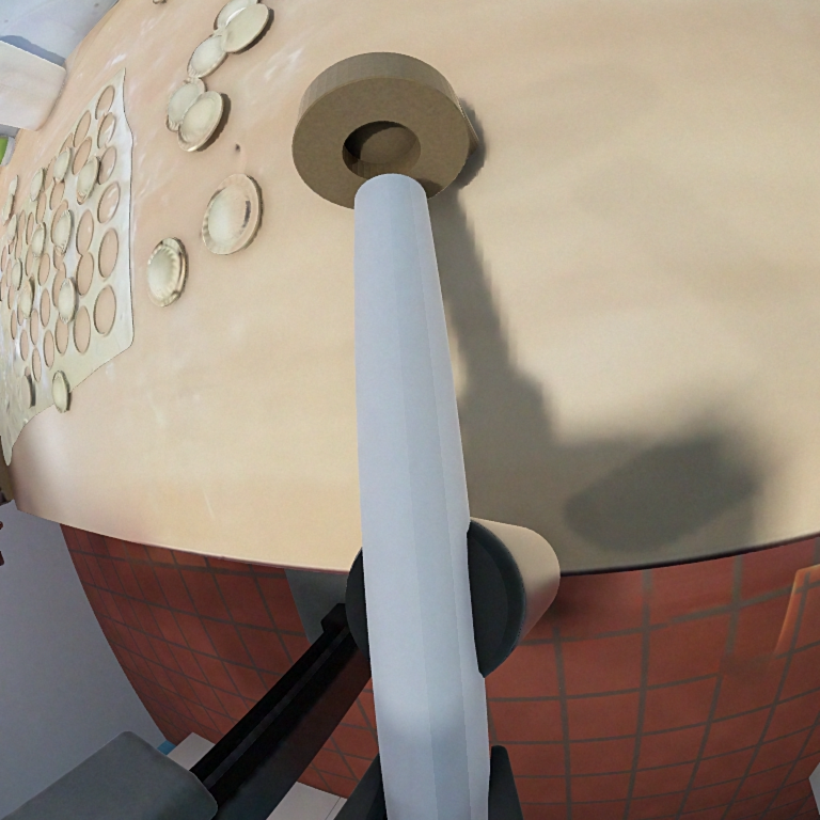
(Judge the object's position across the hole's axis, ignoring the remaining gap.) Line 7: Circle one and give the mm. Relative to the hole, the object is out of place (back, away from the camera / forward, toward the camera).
Back, away from the camera, 4.2 mm
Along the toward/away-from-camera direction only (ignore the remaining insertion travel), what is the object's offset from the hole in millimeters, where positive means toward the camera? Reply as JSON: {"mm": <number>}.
{"mm": -4.2}
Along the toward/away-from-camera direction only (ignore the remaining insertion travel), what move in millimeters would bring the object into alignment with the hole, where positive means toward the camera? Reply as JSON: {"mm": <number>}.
{"mm": 4.2}
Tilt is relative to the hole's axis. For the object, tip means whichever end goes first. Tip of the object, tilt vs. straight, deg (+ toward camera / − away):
-4°
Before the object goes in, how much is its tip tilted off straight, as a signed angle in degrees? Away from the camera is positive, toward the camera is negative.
+4°
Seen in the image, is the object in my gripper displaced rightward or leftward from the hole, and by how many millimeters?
Rightward, 1.5 mm
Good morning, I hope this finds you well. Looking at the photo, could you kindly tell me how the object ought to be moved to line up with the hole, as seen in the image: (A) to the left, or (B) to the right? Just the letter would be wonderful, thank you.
A
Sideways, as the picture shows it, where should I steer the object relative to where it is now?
Further left
